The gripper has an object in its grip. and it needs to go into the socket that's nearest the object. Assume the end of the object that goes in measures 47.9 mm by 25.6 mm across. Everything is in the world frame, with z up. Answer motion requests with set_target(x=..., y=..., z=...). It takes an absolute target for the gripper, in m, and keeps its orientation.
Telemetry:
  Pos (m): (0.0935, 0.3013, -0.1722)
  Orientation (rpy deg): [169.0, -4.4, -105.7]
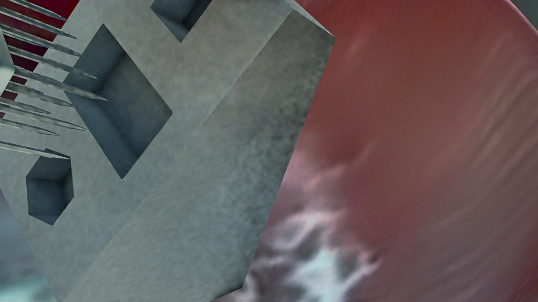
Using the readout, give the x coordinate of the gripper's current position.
0.0935 m
